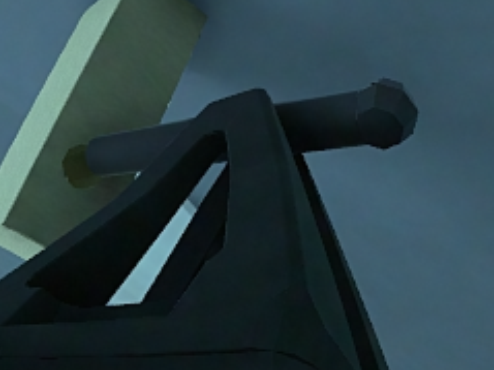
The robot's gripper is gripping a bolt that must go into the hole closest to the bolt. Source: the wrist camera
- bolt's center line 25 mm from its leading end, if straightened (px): [143, 142]
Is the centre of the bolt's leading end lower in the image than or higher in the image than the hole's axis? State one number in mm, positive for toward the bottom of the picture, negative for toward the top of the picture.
-1
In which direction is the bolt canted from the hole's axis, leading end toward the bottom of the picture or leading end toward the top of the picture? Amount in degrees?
6 degrees up
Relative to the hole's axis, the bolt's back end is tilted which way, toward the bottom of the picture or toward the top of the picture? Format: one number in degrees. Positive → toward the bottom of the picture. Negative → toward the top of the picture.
+6
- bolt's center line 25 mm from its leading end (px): [170, 145]
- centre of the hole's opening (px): [84, 167]
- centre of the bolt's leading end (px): [100, 156]
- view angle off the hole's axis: 23 degrees
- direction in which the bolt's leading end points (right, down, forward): [-0.68, 0.09, 0.73]
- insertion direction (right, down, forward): [-0.40, 0.11, 0.91]
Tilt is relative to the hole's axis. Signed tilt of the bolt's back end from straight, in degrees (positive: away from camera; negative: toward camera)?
+18°
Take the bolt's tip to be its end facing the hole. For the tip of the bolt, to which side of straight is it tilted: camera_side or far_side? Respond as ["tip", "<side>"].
["tip", "camera_side"]
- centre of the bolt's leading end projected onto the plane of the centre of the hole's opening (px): [89, 160]
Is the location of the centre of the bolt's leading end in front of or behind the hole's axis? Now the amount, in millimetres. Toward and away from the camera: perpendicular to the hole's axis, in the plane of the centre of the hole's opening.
2 mm behind
